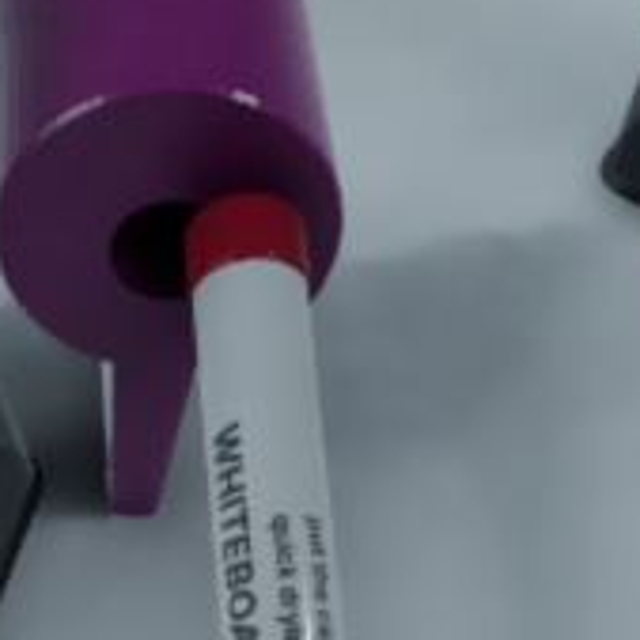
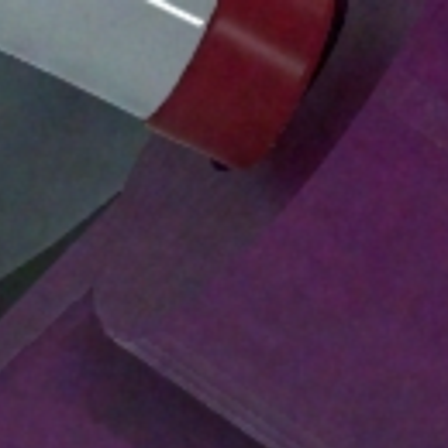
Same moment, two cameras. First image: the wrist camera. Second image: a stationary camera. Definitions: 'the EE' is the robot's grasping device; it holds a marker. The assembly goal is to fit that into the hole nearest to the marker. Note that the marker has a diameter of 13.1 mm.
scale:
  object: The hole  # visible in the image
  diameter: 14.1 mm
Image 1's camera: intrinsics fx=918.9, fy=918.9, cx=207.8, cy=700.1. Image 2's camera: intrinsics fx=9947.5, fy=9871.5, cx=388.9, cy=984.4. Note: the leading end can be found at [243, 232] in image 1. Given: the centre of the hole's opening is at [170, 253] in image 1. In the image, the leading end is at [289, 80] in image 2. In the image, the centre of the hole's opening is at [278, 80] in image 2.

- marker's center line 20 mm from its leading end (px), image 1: [259, 404]
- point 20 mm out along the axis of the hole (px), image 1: [184, 399]
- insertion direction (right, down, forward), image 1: [-0.09, -0.94, 0.33]
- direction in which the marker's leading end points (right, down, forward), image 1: [-0.08, -0.98, 0.15]
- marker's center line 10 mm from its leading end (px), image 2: [148, 12]
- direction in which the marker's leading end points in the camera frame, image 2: [0.88, 0.41, 0.24]
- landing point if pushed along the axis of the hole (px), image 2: [313, 98]
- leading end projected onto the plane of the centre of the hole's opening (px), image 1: [241, 218]

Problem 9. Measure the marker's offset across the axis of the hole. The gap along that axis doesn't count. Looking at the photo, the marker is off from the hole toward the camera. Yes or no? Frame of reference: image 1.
Yes

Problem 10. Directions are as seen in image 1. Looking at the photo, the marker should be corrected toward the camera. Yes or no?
No

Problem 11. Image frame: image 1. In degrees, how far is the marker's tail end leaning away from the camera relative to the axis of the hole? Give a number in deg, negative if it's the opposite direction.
11

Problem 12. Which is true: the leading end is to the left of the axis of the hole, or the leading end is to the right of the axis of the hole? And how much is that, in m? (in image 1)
right, 0.0083 m

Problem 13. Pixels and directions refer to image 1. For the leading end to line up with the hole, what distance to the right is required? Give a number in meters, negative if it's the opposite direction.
-0.0083
